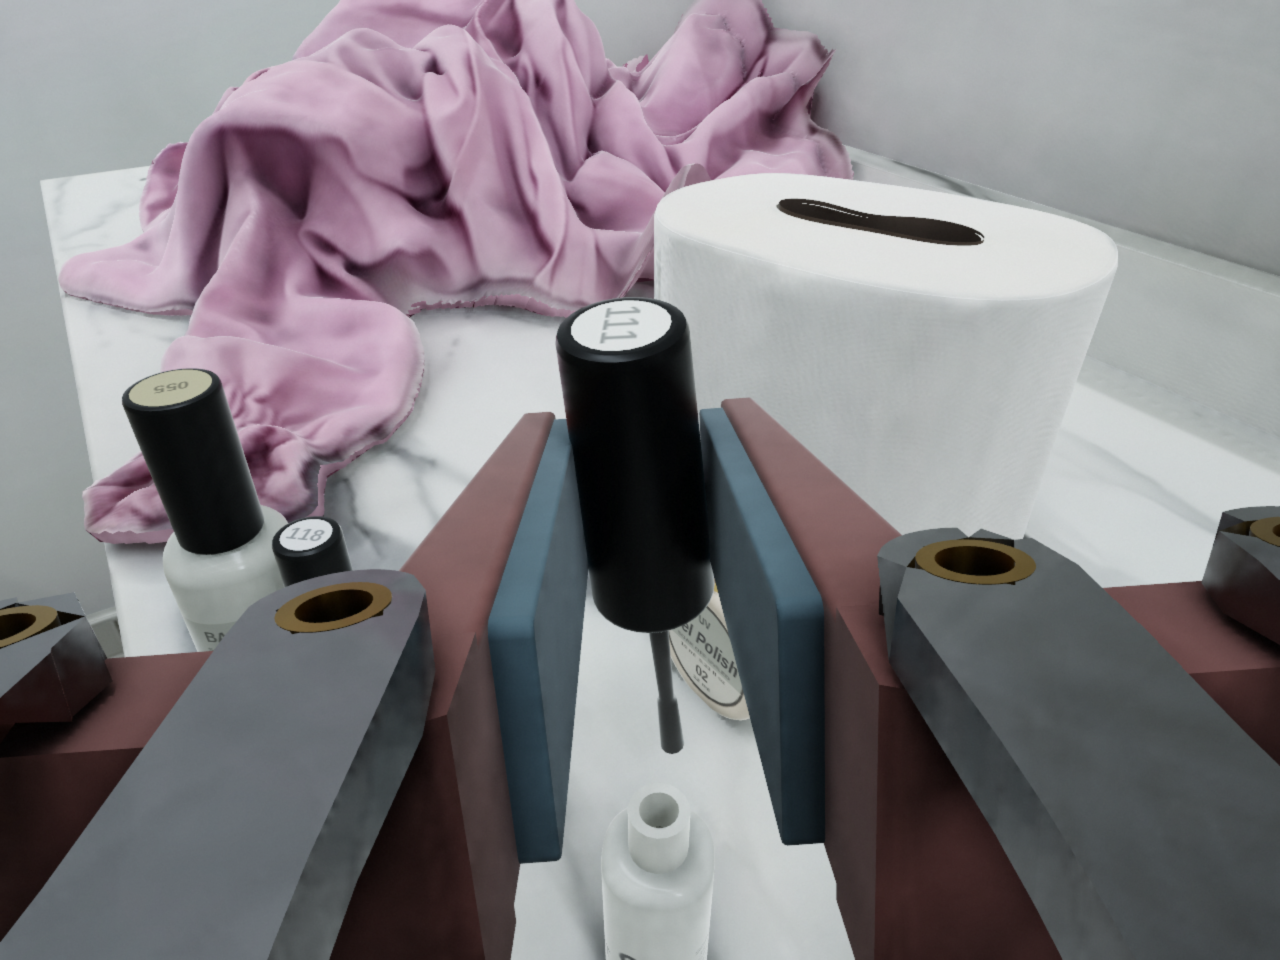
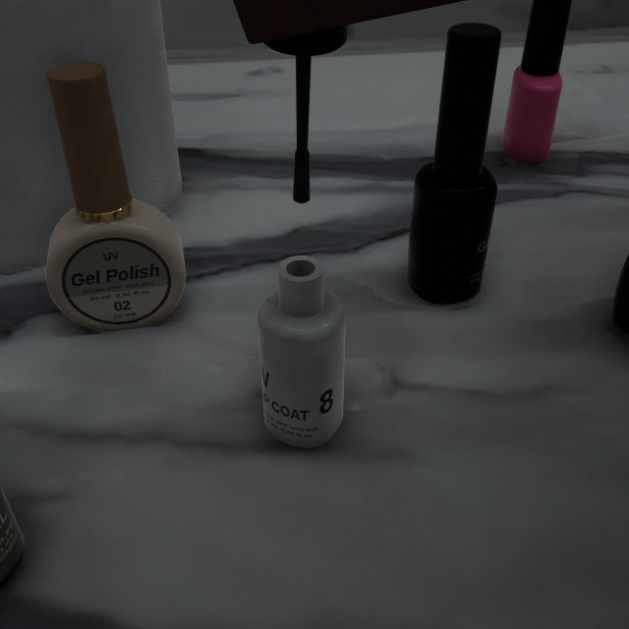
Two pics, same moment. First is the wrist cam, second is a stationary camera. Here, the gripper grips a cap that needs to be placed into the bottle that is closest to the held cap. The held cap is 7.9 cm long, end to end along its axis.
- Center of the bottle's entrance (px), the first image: (659, 810)
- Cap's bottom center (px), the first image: (672, 743)
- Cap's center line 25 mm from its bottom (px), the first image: (660, 646)
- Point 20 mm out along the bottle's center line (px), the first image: (660, 737)
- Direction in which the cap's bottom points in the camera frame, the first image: [0.09, 0.77, 0.63]
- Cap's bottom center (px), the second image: (301, 198)
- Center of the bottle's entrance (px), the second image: (300, 268)
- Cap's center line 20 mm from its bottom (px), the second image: (302, 119)
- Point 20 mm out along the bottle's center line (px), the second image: (298, 194)
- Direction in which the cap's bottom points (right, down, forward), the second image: [-0.02, 0.71, 0.71]
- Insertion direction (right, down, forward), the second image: [0.01, 0.79, 0.62]
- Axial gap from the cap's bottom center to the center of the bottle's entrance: 18 mm
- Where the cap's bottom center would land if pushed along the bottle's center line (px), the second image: (302, 263)
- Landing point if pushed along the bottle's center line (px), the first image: (670, 808)
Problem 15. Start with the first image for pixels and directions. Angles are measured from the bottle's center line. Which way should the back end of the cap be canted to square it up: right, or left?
It should be canted right.
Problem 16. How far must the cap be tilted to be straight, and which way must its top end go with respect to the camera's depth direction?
5 degrees, top end away from the camera
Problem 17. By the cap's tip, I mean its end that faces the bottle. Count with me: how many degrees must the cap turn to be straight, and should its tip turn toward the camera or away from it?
5 degrees, toward the camera.
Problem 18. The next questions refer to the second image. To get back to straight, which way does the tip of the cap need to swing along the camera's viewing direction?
Toward the camera
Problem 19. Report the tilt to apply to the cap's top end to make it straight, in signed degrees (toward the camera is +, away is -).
-7°
